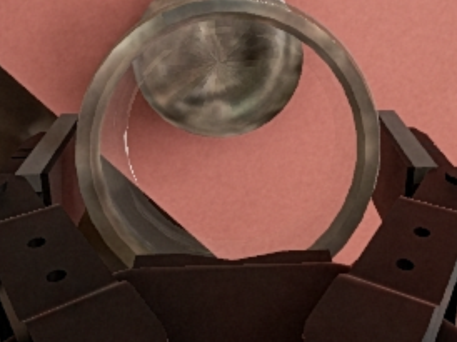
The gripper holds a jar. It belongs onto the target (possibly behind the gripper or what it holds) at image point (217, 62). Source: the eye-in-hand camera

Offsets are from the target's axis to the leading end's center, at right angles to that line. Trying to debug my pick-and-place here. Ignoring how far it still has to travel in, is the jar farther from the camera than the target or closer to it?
Farther

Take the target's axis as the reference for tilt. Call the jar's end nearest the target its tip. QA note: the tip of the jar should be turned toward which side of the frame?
Left

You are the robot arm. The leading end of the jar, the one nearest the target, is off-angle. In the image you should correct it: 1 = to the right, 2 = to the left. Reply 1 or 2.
2

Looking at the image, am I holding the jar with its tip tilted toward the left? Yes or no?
No

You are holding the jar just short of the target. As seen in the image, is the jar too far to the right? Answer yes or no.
Yes

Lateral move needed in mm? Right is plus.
-7.1 mm

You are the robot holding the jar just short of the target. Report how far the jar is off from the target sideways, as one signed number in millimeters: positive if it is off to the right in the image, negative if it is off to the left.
+7.1 mm

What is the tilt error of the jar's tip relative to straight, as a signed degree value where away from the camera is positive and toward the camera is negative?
+21.1°

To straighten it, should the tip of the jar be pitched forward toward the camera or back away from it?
The tip should be pitched forward toward the camera.
